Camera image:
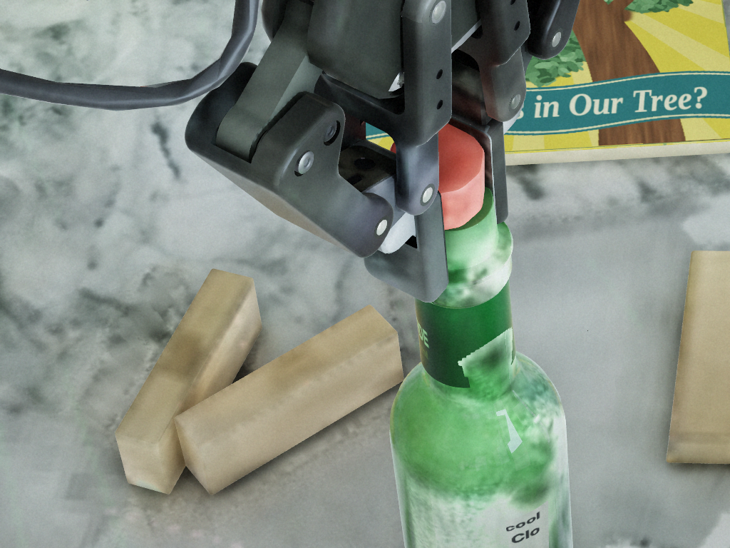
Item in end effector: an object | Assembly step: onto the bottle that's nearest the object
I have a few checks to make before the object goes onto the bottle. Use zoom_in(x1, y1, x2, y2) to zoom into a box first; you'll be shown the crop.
zoom_in(340, 80, 540, 280)
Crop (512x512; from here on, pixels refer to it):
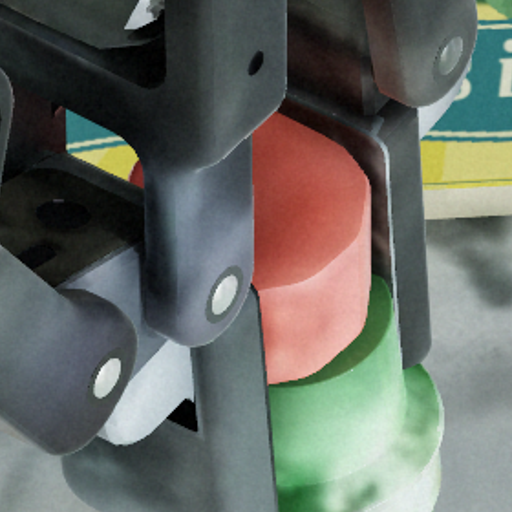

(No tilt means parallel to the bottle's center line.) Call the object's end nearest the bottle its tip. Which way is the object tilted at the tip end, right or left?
Left

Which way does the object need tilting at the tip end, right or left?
Right

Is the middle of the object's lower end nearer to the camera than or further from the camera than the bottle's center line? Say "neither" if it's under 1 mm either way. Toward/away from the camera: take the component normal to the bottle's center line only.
neither

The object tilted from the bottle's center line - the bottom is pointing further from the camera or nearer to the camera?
further

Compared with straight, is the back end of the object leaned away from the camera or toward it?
Toward the camera
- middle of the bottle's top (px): (287, 312)
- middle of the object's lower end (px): (248, 295)
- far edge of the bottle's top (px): (279, 237)
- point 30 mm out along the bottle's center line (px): (263, 88)
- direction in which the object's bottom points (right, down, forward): [0.03, 0.62, 0.78]
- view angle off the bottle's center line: 44.3°
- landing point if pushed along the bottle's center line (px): (250, 312)
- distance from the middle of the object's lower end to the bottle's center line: 3.6 mm
